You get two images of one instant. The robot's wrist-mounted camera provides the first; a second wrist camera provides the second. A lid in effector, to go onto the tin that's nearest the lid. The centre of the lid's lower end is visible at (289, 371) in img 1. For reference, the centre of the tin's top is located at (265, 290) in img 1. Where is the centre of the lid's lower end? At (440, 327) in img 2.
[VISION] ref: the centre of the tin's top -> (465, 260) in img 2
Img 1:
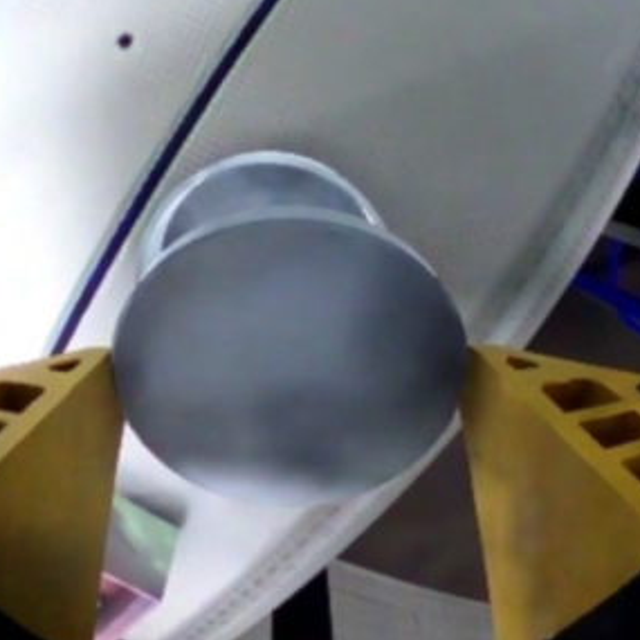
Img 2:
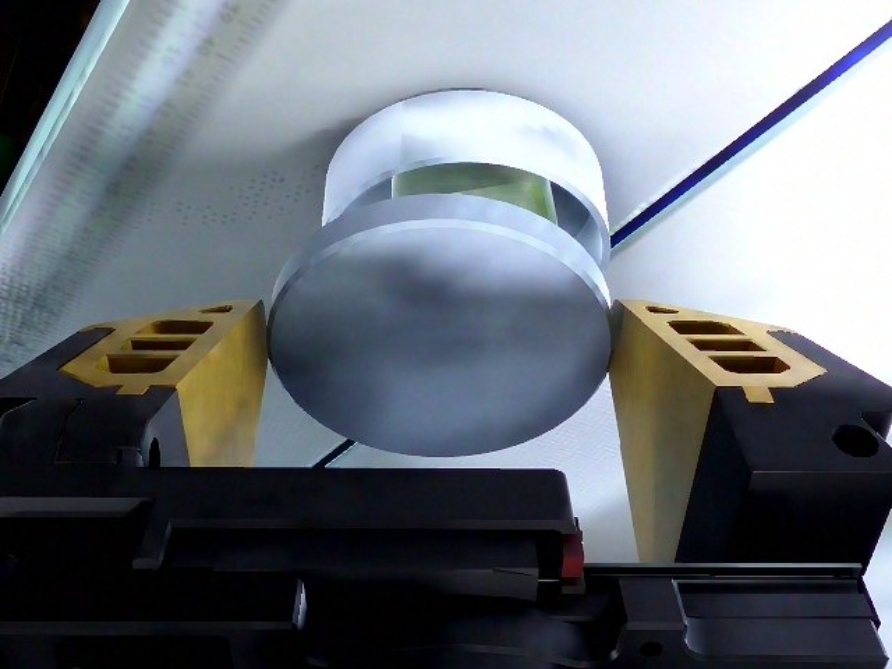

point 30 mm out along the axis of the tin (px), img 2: (466, 372)
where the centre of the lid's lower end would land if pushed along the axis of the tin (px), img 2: (441, 233)
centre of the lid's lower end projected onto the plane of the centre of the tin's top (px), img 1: (289, 324)

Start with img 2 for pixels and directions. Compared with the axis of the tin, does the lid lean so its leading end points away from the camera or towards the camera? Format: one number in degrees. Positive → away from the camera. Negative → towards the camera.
+8
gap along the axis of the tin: 0.025 m

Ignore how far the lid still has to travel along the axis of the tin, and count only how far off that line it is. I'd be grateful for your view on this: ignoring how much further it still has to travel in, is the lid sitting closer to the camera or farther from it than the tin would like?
closer

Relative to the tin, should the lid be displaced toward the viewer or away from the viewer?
Away from the viewer
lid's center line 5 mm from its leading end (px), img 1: (289, 386)

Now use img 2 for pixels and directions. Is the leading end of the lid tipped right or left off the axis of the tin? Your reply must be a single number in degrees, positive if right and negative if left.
0
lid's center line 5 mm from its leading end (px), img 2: (440, 345)
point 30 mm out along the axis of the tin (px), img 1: (258, 341)

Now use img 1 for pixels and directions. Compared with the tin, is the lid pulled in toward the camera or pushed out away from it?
Pushed out

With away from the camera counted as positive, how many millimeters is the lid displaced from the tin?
8 mm
